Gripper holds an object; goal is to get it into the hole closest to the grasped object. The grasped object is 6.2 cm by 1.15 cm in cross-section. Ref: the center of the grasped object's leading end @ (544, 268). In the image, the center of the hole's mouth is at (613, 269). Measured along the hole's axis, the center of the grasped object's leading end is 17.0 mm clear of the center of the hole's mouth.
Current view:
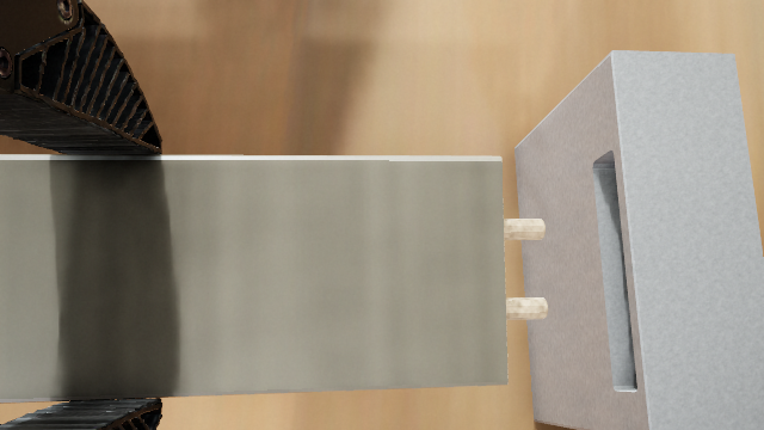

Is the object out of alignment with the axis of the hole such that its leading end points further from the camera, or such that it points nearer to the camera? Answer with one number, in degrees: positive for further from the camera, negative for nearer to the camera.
0

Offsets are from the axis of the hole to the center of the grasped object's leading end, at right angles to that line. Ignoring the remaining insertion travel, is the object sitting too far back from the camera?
Yes.

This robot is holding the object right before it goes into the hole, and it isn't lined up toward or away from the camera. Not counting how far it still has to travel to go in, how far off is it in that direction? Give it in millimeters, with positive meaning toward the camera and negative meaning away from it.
-7 mm

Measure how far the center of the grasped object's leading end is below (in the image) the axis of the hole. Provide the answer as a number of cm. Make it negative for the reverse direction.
-0.1

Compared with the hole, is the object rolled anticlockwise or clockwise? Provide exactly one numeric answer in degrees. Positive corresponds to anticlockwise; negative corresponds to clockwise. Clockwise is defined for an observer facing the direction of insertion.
-8

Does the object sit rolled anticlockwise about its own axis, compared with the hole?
no

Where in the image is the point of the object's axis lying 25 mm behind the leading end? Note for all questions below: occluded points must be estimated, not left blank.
(456, 269)

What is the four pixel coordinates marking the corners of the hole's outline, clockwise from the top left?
(592, 162), (613, 148), (637, 392), (613, 391)

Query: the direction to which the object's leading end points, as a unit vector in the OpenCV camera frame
[0.99, -0.01, 0.12]

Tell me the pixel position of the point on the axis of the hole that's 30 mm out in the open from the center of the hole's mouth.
(506, 270)

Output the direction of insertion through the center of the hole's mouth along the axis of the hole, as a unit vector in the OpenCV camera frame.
[0.99, 0.00, 0.13]

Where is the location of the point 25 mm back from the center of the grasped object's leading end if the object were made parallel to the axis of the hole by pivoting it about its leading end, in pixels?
(456, 269)

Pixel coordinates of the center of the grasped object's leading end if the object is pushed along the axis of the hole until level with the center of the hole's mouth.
(602, 267)

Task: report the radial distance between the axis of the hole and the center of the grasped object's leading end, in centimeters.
0.7
